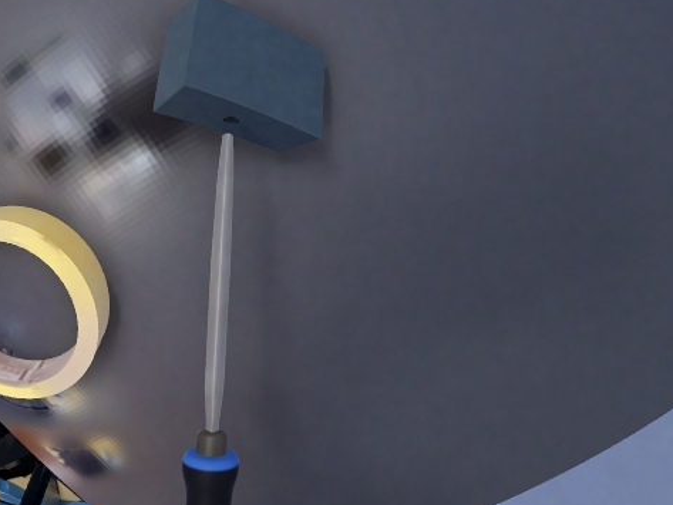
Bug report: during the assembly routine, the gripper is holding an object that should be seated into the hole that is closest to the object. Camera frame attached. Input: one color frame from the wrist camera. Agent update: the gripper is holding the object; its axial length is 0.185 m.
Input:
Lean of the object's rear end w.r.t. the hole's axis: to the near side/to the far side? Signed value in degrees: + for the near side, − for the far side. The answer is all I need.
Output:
0

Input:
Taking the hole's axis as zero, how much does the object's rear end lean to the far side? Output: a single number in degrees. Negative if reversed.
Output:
0

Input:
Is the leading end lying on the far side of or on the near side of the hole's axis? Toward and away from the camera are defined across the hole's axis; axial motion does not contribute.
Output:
near side

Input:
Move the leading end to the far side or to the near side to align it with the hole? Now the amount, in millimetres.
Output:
far side, 6.2 mm

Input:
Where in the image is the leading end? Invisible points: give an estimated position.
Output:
(227, 135)

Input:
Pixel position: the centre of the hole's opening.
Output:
(232, 120)

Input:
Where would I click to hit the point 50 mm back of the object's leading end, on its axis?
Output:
(218, 290)

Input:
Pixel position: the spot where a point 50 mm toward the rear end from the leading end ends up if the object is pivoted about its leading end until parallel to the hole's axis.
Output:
(212, 290)

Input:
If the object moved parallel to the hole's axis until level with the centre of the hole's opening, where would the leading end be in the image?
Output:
(230, 112)
